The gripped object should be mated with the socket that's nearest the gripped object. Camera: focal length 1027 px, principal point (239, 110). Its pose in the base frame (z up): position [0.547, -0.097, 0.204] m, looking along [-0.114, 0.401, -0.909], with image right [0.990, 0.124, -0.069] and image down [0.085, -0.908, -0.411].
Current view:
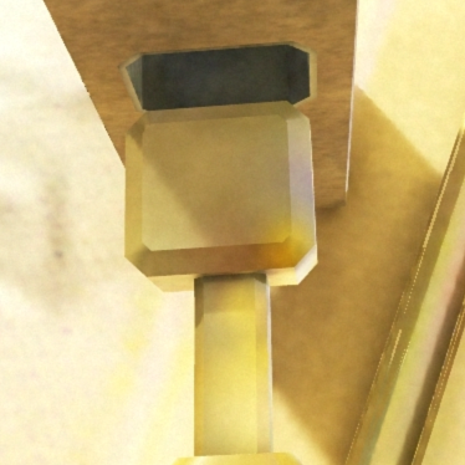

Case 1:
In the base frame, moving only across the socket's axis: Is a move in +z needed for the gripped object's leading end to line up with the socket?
No

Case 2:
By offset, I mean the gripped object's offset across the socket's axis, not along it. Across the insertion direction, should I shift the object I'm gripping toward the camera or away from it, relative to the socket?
I should shift it away from the camera.

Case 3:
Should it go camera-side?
No.

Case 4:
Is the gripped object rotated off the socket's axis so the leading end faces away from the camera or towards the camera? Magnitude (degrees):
Towards, 6 deg

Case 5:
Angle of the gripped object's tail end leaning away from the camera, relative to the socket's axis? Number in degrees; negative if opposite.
+6

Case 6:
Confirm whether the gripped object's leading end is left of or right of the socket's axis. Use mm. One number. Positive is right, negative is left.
-0.2

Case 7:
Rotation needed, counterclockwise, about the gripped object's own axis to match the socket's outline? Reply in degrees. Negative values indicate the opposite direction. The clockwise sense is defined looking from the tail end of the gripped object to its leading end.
-1

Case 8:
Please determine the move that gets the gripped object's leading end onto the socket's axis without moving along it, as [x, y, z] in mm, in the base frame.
[0.0, 0.0, -3.1]

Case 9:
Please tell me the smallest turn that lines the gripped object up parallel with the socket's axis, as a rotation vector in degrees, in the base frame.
[-6, -1, 0]

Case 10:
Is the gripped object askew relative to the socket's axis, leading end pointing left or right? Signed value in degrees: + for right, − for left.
0

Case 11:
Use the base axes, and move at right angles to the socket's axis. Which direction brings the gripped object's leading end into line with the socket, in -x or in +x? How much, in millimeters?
0.0 mm

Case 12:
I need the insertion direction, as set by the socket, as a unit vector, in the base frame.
[-0.17, 0.99, 0.00]

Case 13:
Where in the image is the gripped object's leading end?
(221, 120)

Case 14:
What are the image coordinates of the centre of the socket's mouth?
(221, 82)

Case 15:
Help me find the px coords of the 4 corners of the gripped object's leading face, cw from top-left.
(133, 108), (297, 96), (301, 132), (154, 142)

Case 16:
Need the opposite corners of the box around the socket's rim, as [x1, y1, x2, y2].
[121, 42, 310, 117]

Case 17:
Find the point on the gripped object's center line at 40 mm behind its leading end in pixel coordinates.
(234, 403)

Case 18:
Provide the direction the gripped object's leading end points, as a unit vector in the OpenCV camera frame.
[-0.05, -0.95, 0.31]

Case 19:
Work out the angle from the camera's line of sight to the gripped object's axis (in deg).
72 deg

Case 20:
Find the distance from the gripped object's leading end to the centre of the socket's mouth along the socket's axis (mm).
7.8 mm

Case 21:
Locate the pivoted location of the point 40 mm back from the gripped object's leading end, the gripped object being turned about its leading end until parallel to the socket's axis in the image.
(233, 400)

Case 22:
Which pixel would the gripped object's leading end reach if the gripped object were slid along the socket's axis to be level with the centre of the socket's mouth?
(219, 73)
